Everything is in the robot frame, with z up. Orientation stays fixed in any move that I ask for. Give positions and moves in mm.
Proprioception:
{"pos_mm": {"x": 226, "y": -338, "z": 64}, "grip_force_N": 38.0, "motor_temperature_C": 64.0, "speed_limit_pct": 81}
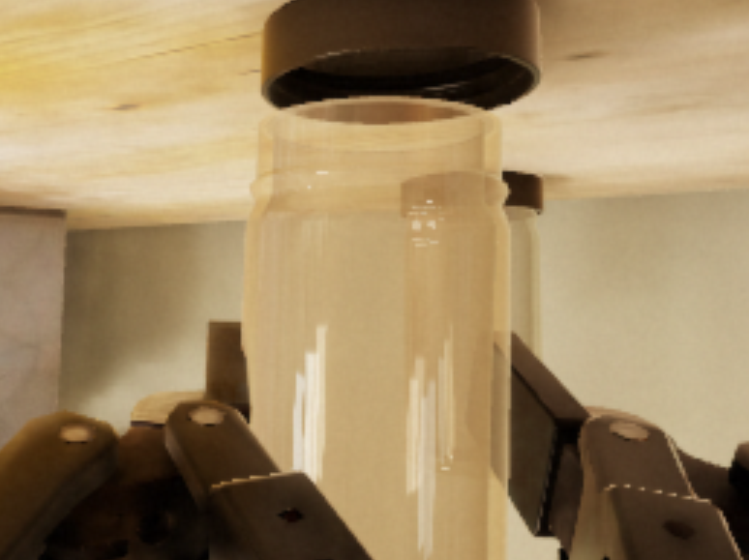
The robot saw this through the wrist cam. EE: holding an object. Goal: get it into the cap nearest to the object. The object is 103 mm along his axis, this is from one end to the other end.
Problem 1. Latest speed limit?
81%
